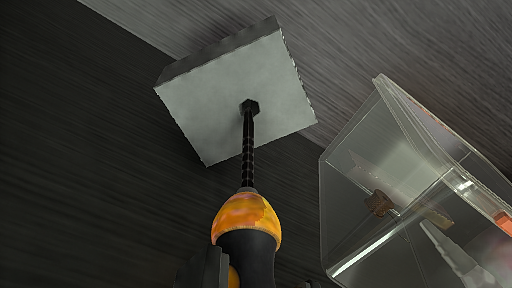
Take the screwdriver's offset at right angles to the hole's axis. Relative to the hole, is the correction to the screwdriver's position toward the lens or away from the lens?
Away from the lens
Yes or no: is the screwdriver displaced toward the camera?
Yes
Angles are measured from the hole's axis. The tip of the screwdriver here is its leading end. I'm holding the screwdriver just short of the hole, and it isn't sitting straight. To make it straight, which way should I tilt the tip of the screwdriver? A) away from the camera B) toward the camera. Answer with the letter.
A
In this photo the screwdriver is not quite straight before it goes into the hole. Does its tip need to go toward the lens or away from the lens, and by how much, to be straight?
Away from the lens, 13°
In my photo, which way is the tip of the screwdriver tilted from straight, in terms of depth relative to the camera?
Toward the camera
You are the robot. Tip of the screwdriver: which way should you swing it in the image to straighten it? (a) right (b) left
b
